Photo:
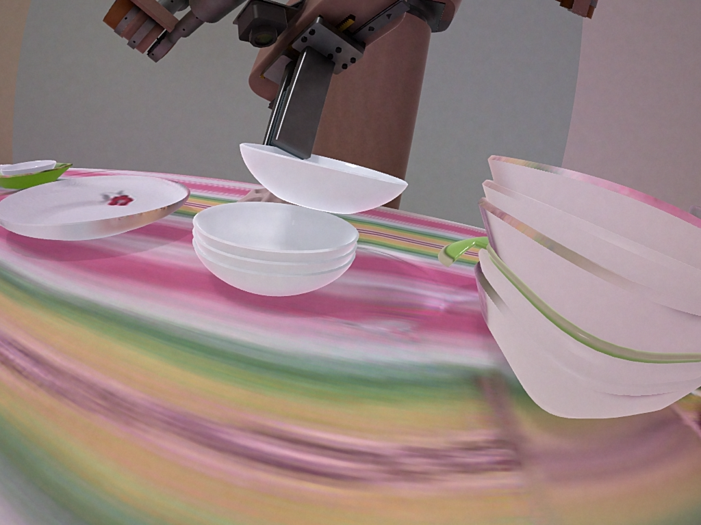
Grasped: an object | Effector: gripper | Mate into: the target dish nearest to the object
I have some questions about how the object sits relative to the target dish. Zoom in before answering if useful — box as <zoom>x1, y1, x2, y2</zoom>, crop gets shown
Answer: <zoom>140, 0, 550, 410</zoom>
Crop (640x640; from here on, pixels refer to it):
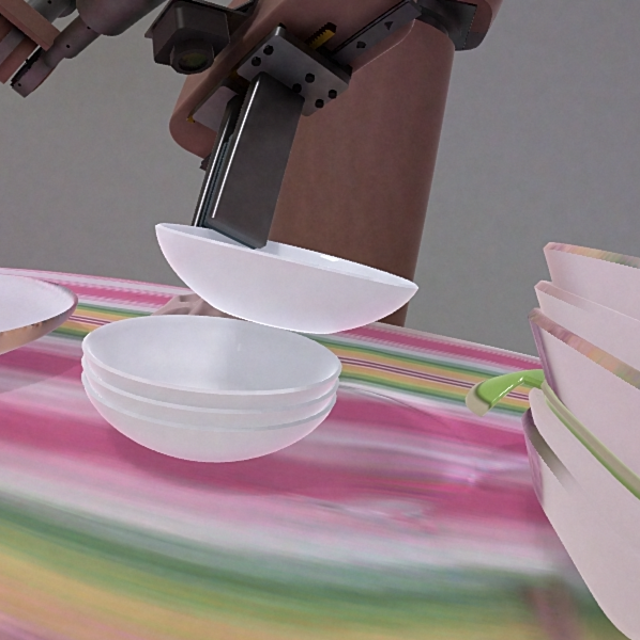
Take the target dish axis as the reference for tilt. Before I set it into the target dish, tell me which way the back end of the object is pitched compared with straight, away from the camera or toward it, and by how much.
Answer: Away from the camera by 2°
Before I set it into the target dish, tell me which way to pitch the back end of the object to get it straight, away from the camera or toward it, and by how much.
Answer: Toward the camera by 2°
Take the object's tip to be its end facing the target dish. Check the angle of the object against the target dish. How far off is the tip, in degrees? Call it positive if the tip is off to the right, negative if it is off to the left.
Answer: -5°
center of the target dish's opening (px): (212, 345)
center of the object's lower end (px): (272, 313)
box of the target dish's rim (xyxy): [88, 316, 335, 390]
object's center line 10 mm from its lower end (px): (280, 281)
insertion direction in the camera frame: [-0.16, 0.92, 0.36]
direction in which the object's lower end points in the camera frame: [-0.25, 0.91, 0.32]
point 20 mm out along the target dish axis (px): (220, 280)
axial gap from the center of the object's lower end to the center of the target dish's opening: 11.6 mm
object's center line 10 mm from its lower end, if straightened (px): (277, 281)
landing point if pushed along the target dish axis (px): (267, 350)
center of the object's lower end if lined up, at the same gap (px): (217, 308)
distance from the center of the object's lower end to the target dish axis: 16.8 mm
